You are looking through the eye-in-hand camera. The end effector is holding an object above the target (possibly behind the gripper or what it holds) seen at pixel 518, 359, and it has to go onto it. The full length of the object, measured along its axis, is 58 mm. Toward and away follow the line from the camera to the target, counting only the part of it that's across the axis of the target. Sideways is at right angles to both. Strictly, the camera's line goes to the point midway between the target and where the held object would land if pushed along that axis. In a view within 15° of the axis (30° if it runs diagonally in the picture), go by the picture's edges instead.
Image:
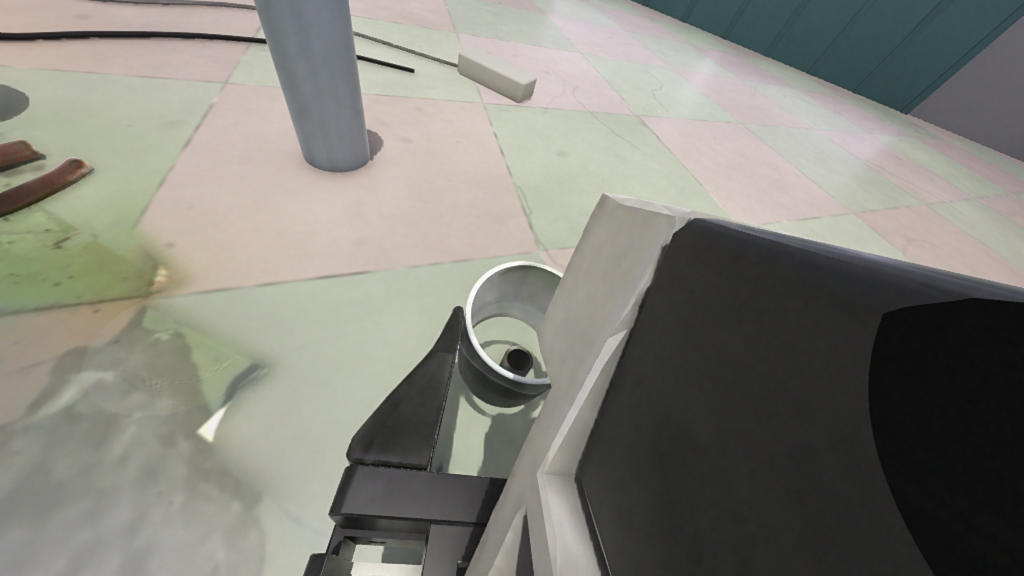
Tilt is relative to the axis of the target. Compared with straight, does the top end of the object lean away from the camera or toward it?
toward

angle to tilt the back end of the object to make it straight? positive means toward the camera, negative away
-8°

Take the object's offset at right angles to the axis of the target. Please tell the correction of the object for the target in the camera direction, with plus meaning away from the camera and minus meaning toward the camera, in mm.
+6.1 mm

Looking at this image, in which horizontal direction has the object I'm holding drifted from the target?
To the left.

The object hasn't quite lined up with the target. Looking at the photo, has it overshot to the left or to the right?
It has overshot to the left.

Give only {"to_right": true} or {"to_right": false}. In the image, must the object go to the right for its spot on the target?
{"to_right": true}
